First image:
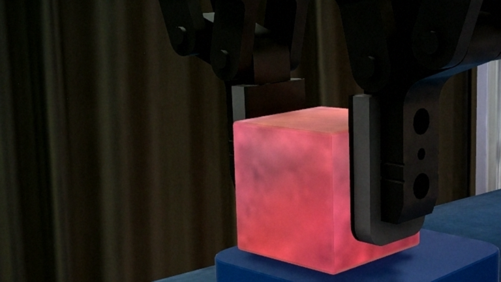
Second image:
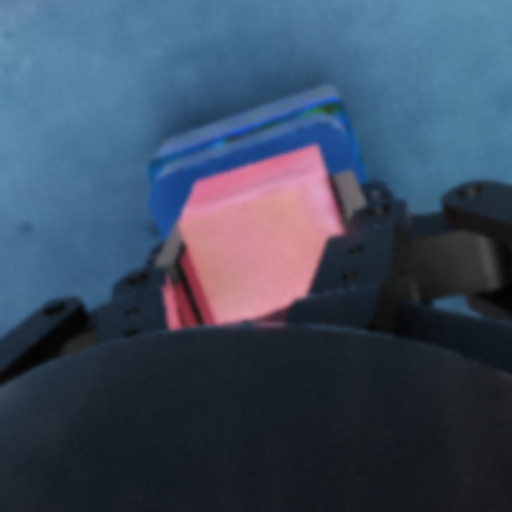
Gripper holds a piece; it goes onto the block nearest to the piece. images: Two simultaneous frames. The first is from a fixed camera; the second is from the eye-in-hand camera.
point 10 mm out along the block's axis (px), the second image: (273, 260)
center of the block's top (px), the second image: (274, 247)
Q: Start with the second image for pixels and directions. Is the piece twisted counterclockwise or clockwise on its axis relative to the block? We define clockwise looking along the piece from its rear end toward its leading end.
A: clockwise
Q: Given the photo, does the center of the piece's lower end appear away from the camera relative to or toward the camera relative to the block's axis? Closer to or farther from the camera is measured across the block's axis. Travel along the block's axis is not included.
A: toward
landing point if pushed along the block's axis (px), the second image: (275, 218)
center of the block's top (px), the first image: (356, 251)
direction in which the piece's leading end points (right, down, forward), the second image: [0.00, -0.15, 0.99]
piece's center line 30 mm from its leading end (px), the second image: (274, 260)
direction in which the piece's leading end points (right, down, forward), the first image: [0.04, 0.98, 0.17]
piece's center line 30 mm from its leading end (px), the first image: (325, 138)
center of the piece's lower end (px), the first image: (328, 247)
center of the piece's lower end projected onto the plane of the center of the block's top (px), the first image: (328, 256)
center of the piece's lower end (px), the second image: (274, 220)
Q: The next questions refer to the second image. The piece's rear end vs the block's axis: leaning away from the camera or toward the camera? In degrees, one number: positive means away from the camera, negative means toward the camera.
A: 0
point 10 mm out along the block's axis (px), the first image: (356, 216)
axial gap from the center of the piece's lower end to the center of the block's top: 2.5 mm
